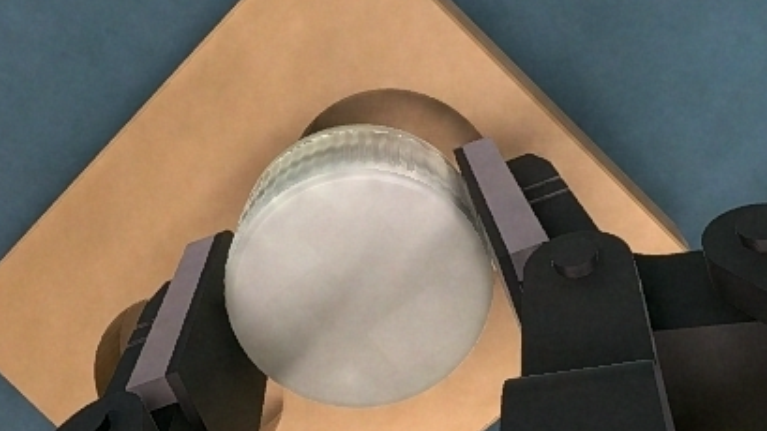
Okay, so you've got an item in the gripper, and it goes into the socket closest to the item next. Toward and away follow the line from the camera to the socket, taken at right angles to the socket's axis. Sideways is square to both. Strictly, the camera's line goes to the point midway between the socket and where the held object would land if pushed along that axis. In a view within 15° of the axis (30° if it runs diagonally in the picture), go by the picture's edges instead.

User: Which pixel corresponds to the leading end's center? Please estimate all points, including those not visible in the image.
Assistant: [361, 236]
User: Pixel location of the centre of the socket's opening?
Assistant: [392, 194]
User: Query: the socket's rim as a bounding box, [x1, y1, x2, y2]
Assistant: [287, 88, 501, 295]
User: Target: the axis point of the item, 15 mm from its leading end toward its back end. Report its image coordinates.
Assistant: [360, 281]
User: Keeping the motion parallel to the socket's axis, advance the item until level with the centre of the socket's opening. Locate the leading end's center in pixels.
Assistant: [379, 194]
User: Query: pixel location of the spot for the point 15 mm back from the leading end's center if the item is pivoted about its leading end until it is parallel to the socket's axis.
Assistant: [343, 278]
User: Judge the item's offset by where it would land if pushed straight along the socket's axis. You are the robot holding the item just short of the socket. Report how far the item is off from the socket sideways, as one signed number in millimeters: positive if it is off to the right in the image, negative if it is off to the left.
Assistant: -2 mm
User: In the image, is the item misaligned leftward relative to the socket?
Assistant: Yes
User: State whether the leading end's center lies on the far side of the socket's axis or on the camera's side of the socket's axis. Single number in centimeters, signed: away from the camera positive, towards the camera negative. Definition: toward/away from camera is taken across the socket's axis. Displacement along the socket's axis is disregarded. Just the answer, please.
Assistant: 0.1
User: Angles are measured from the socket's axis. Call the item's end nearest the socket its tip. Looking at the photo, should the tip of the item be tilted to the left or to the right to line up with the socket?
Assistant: To the right.
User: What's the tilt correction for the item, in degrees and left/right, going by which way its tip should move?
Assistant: 10° right
